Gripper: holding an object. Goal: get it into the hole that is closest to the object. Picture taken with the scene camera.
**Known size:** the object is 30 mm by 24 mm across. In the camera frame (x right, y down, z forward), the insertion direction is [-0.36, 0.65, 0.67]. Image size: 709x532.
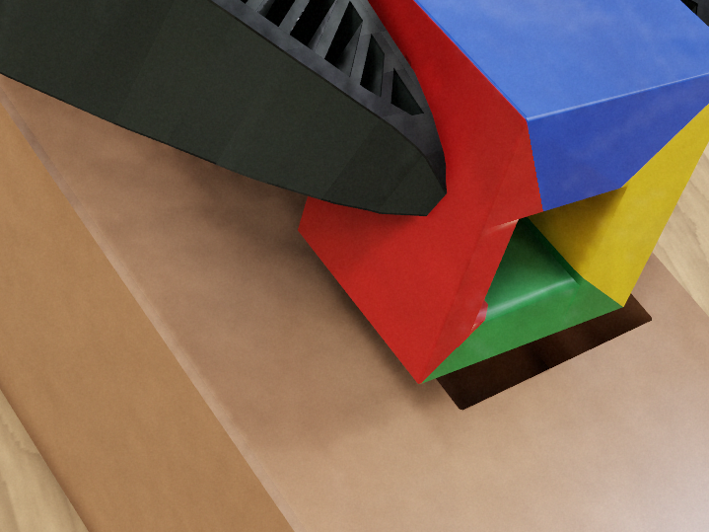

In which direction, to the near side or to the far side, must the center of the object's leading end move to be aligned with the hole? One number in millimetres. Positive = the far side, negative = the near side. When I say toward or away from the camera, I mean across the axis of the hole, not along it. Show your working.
Lower end at (464, 270), hole at (497, 282)
Gap along the axis ≈ 8.7 mm
Pushed straight in, it lands at (440, 316)
Its miss has a component of 57.2 px to the near side
Scale that way ≈ 6.11 px/mm
Offset = 57.2 / 6.11 = 9.4 mm
Answer: 9.4
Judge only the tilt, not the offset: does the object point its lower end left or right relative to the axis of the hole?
right
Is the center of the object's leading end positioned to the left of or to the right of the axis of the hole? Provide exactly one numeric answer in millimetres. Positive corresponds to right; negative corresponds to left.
-4.1
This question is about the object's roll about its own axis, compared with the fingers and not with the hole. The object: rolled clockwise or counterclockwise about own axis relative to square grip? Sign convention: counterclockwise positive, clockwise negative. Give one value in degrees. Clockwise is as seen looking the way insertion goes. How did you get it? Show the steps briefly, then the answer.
Across its lower end, its midline runs from (405, 200) to (527, 344)
Square in the fingers, that would run from (404, 200) to (528, 344)
So it's rolled about 0°
Answer: 0
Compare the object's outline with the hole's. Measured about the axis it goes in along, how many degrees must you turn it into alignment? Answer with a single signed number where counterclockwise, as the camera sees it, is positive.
+3 degrees
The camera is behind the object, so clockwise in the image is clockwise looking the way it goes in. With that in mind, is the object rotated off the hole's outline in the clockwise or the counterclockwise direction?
It's rotated off in the clockwise direction.
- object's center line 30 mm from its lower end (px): (548, 60)
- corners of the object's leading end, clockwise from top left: (295, 230), (503, 173), (624, 307), (417, 386)
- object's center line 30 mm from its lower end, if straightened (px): (562, 79)
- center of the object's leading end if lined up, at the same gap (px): (522, 236)
